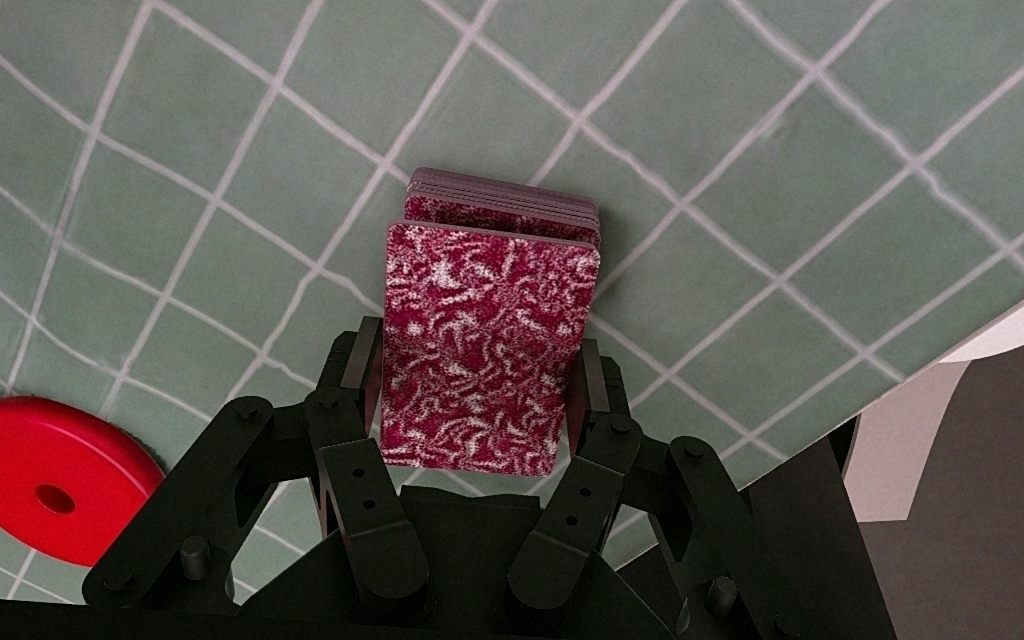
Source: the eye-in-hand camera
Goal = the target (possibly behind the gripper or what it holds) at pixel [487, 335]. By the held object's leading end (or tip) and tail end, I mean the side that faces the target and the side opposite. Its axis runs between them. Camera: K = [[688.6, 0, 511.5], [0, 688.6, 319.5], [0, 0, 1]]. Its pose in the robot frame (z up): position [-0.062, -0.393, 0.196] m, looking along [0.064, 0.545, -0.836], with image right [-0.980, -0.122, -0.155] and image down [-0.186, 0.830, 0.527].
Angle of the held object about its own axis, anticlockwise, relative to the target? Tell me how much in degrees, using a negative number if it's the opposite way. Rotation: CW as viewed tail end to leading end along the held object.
0
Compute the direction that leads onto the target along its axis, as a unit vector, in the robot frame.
[0.00, 0.00, -1.00]
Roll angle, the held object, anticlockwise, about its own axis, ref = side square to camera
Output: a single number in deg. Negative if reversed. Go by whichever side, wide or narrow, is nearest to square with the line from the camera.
-2
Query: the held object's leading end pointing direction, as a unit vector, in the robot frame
[0.15, 0.01, -0.99]
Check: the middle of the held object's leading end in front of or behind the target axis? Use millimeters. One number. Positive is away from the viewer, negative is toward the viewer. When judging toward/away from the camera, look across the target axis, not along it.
0.0
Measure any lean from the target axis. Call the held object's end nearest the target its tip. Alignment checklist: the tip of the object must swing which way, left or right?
right
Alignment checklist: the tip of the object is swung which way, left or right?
left
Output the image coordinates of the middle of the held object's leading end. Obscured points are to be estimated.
x=478, y=358
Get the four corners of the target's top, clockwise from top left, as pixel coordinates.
x=403, y=190, x=604, y=226, x=555, y=453, x=394, y=420
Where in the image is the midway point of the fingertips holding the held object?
x=478, y=356
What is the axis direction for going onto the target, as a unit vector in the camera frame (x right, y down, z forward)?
[0.15, -0.53, 0.84]
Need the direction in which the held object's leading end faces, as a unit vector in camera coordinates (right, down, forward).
[0.00, -0.54, 0.84]
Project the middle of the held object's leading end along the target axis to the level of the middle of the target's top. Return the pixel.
x=486, y=334
